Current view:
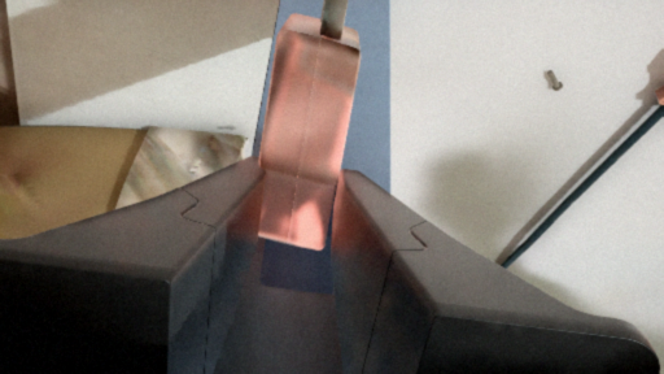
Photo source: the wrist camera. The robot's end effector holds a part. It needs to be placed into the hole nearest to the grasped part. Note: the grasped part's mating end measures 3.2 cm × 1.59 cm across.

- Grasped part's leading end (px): [290, 227]
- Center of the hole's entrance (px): [309, 227]
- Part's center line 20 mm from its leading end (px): [306, 141]
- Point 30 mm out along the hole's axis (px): [332, 133]
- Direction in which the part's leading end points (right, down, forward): [-0.18, 0.93, 0.32]
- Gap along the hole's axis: 5 mm
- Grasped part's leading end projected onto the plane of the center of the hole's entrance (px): [287, 241]
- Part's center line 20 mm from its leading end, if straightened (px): [304, 165]
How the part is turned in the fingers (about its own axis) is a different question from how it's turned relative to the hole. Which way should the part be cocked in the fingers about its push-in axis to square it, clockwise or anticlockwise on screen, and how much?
anticlockwise, 2.3°
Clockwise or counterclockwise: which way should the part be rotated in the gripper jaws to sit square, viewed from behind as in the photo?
Counterclockwise
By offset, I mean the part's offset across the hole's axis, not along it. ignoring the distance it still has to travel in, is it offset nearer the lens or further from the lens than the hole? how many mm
nearer the lens, 5 mm
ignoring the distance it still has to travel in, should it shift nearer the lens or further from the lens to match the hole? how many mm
further from the lens, 5 mm
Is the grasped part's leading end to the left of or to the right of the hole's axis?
Left
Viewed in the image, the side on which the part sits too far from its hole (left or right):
Left
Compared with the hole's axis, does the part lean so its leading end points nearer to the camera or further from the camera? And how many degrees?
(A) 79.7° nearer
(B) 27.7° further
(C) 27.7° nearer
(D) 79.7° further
C
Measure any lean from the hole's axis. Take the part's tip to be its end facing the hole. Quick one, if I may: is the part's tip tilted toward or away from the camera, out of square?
Toward
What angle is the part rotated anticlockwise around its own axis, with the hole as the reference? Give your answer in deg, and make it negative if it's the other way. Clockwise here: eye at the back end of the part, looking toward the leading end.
-3.1
